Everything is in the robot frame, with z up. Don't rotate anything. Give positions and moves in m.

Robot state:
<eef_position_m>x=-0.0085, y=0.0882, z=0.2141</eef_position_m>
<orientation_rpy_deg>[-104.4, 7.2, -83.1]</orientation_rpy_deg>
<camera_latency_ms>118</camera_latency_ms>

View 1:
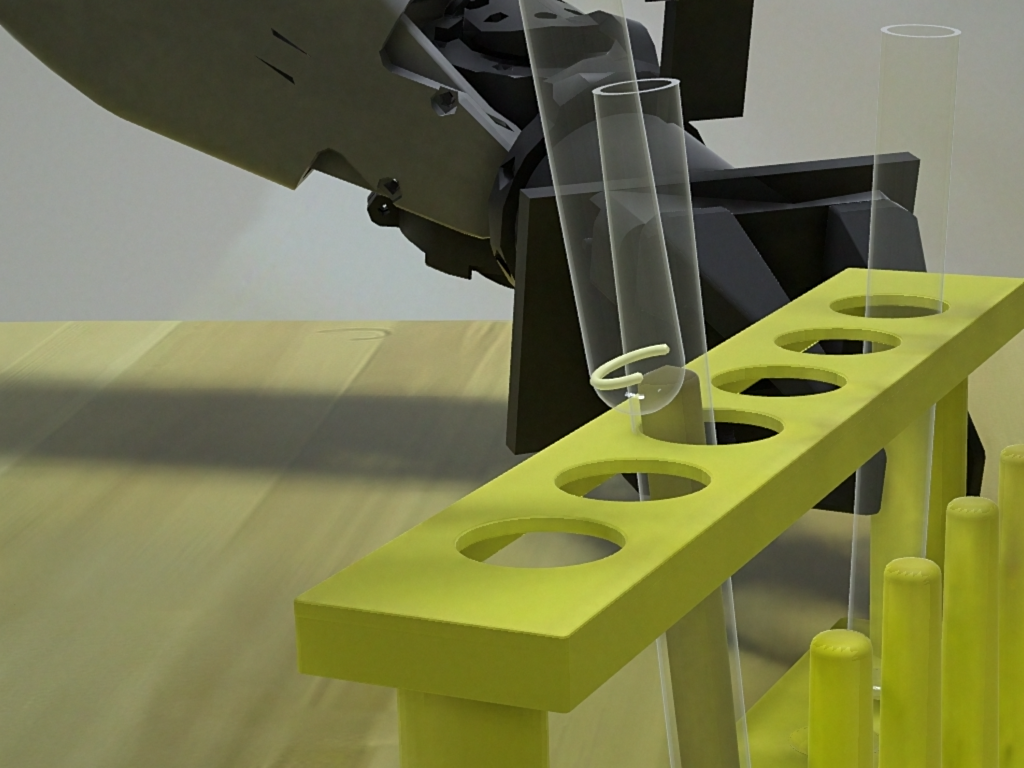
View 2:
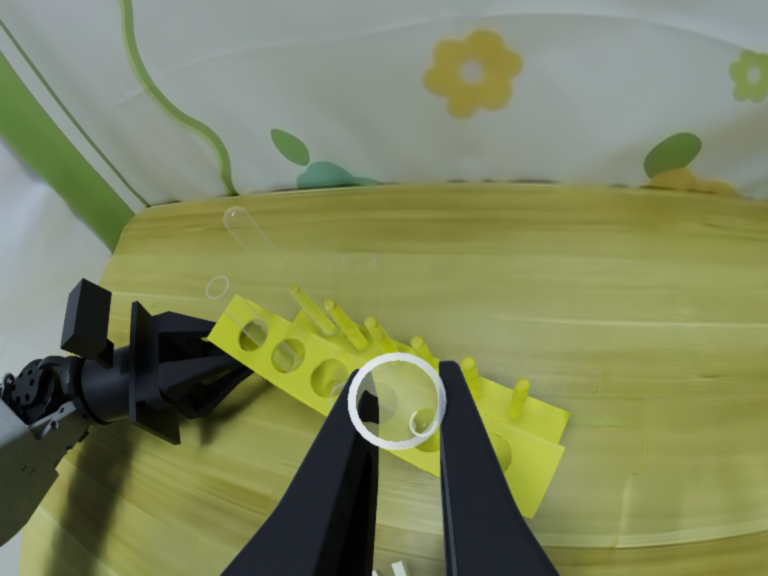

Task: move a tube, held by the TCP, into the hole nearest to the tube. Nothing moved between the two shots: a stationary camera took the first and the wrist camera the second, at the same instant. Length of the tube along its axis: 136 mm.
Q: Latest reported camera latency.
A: 118 ms
